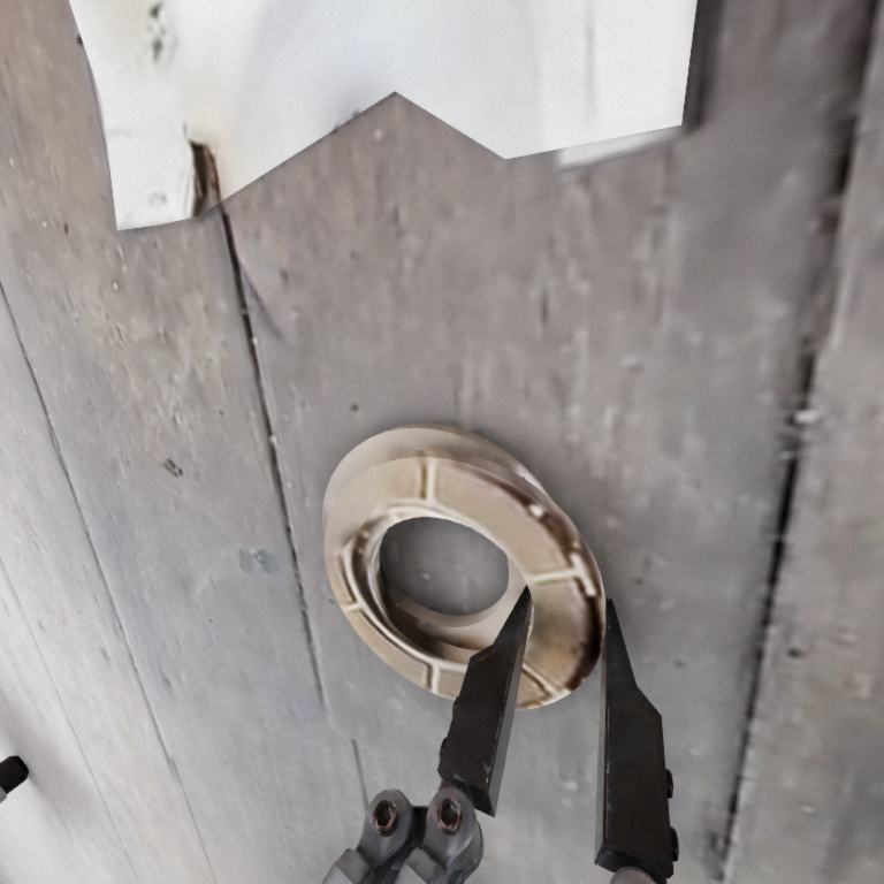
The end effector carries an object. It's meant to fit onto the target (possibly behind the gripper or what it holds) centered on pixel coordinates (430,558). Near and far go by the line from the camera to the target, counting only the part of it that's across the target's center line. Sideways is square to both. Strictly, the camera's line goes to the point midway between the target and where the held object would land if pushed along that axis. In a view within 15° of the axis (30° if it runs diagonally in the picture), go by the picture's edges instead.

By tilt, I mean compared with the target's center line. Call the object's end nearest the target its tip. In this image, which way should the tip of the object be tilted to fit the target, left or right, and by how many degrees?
Right, 2 degrees

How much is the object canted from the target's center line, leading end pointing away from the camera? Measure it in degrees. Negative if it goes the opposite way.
-2

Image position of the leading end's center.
[451, 582]

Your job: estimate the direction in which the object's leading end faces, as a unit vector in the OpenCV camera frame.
[0.38, -0.32, 0.87]

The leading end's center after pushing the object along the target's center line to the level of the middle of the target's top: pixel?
[456, 574]

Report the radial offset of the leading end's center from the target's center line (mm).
11.7 mm
